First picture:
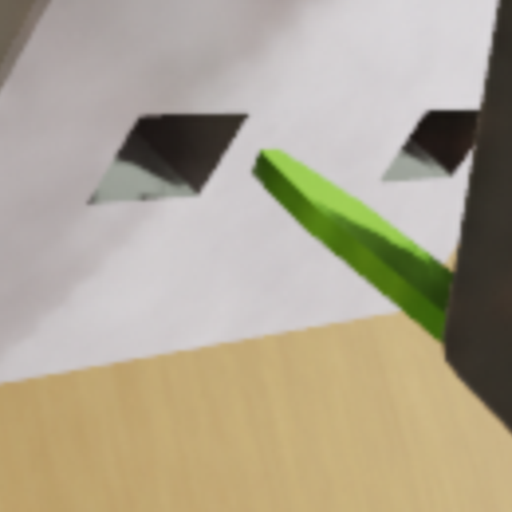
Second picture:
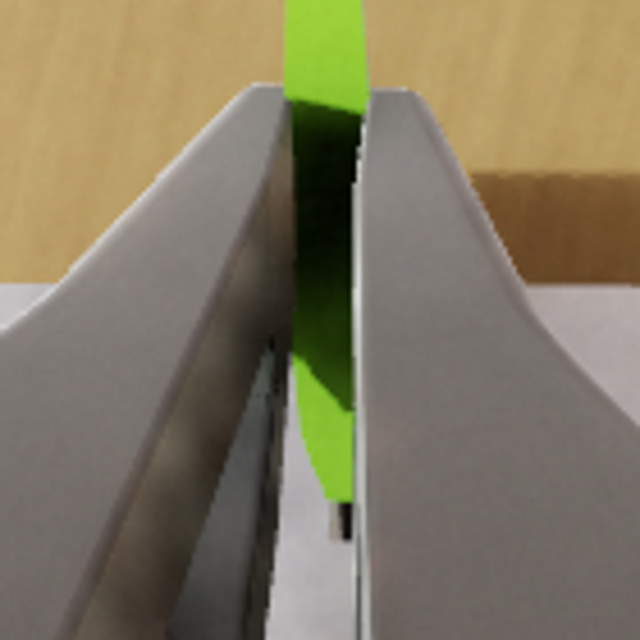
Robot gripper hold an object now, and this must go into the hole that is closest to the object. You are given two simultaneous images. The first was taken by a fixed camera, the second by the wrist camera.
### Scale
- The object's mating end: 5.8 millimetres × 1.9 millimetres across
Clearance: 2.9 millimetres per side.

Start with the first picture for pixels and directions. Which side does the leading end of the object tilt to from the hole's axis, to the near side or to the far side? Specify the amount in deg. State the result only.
4° to the far side

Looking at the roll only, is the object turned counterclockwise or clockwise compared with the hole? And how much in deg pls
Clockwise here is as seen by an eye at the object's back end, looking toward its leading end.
2° counterclockwise

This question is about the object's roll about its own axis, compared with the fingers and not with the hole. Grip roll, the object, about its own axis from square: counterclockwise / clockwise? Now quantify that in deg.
2° counterclockwise

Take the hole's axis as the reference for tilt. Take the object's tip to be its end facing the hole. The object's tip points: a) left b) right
a

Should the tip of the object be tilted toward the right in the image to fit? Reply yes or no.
yes

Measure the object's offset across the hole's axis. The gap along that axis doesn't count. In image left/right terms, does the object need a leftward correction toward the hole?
Yes

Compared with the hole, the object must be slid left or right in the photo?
Left

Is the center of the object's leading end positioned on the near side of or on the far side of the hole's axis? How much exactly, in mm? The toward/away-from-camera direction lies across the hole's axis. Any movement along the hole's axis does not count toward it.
2.9 mm to the far side

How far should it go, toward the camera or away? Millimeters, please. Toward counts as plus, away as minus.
+2.9 mm
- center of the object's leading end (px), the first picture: [264, 160]
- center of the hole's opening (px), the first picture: [170, 157]
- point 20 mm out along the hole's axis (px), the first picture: [356, 348]
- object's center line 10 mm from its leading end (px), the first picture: [362, 238]
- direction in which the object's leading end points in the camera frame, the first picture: [-0.74, -0.55, 0.38]
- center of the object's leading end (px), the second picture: [342, 488]
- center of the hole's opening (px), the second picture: [414, 496]
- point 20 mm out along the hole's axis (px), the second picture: [404, 279]
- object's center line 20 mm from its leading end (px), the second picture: [329, 293]
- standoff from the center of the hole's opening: 3.7 mm
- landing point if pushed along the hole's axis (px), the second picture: [344, 526]
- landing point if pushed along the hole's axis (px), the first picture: [231, 127]
